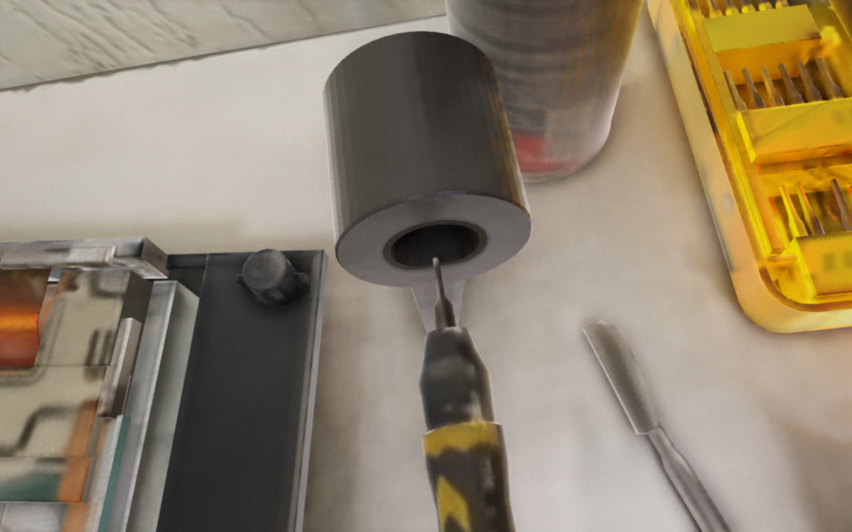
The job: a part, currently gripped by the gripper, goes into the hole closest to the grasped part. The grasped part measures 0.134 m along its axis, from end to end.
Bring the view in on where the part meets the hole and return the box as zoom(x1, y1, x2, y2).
zoom(250, 150, 630, 530)
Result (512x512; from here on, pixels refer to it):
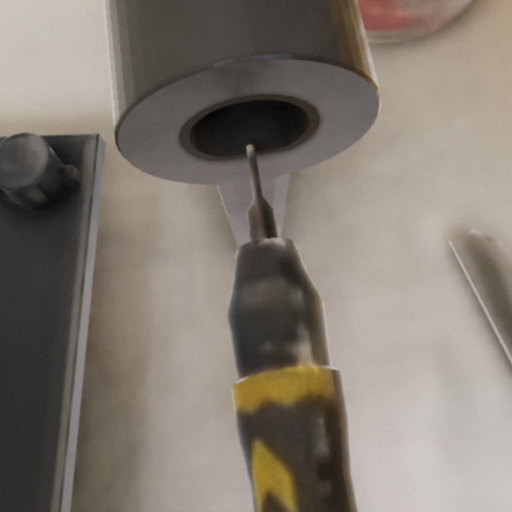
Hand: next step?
Move the part 2 mm towards the camera. Then push it straight in.
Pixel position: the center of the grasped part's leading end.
(250,146)
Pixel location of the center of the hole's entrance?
(249,130)
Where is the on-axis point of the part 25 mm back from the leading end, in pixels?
(273,303)
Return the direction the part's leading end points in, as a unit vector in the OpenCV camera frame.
[-0.13, -0.90, 0.42]
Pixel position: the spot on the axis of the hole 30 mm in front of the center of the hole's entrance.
(281,323)
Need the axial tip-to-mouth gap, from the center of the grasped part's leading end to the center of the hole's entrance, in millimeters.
1
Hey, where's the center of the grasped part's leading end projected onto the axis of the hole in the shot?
(250,139)
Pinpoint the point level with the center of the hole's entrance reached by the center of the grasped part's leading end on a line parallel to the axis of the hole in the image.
(248,137)
